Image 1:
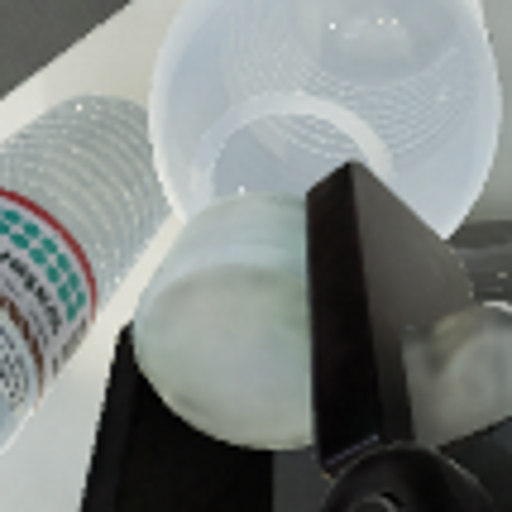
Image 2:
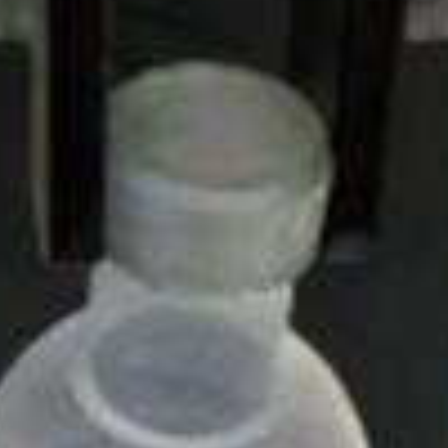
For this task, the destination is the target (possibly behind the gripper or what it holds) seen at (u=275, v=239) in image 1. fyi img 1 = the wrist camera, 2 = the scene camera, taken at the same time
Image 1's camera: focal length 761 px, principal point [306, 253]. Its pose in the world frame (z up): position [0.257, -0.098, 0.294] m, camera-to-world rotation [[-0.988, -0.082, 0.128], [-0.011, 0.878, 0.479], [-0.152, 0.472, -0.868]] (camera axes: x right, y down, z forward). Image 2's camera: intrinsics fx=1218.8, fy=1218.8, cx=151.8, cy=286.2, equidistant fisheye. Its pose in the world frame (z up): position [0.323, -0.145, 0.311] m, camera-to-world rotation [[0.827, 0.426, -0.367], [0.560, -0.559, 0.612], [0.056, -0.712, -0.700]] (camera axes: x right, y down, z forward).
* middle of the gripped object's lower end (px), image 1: [274, 292]
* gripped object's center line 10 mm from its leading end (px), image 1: [258, 339]
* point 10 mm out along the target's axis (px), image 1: [259, 278]
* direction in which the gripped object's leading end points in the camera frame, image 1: [0.15, -0.48, 0.86]
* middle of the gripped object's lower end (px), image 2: [204, 220]
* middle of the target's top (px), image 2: [191, 282]
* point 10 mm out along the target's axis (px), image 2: [198, 220]
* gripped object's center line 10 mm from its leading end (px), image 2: [212, 153]
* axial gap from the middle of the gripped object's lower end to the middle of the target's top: 7 mm
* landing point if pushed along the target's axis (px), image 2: [200, 262]
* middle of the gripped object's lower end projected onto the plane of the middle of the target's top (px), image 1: [284, 265]

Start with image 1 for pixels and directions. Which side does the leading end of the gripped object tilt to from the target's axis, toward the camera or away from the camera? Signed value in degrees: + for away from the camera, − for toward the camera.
0

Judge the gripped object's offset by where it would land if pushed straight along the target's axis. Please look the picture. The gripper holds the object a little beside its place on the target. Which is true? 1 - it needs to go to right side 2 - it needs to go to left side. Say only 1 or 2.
2

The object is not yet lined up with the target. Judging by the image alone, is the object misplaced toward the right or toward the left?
Toward the right

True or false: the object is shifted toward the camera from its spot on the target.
False

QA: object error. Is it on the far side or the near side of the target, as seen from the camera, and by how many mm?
Far side, 3 mm
